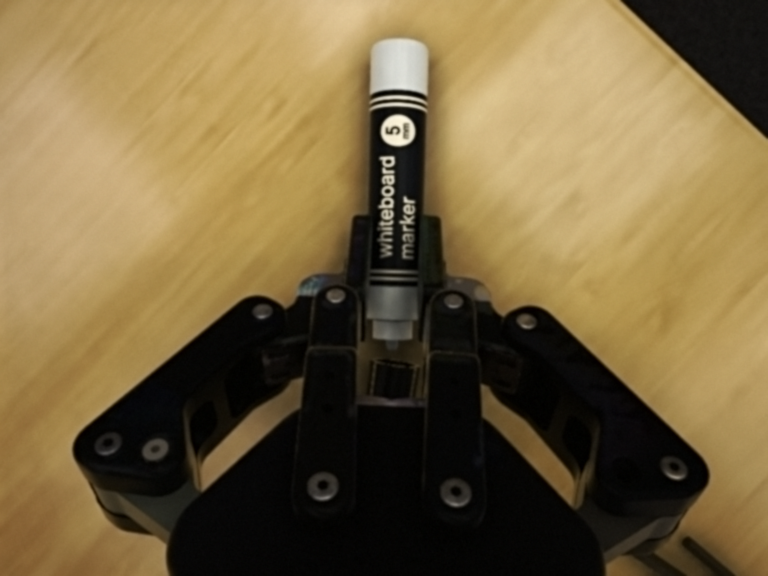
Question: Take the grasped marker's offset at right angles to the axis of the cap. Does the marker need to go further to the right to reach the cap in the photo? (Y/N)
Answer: Y
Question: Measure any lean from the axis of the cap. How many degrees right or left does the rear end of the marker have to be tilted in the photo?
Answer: 7° right.
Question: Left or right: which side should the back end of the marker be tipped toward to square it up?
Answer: Right
